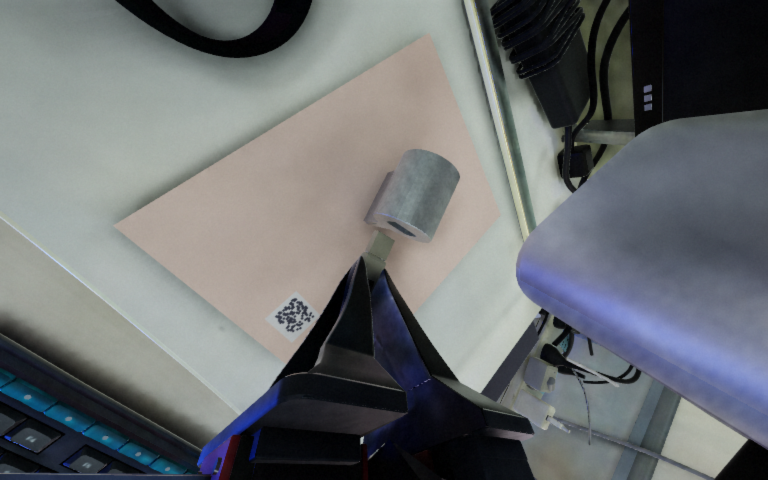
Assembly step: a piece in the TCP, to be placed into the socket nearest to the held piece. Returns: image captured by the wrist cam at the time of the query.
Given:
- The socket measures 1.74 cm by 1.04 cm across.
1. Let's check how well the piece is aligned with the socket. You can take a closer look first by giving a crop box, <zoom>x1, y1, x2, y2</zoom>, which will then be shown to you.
<zoom>310, 190, 420, 300</zoom>
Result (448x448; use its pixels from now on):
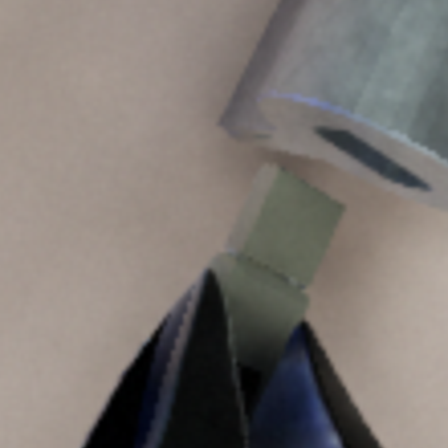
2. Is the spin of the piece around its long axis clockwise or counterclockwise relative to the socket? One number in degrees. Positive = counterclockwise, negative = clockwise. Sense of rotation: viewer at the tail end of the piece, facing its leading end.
-2
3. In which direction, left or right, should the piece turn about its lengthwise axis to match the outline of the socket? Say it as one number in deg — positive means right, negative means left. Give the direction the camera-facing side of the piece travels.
-2
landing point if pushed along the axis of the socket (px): [327, 137]
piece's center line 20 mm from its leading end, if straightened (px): [236, 325]
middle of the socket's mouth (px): [372, 159]
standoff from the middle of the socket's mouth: 6.9 mm
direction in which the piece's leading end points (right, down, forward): [0.41, -0.90, 0.14]
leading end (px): [305, 184]
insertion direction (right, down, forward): [0.43, -0.89, 0.13]
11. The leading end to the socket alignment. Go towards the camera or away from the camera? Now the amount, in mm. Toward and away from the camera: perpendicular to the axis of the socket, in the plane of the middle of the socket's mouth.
Can't tell exactly from this view: somewhere between 5.0 mm towards and 6.0 mm away. I'd look again from closer, or from another side.
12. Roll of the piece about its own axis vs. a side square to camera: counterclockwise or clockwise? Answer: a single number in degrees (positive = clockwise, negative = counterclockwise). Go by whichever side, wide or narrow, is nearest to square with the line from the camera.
+33
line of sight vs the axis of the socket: 78°
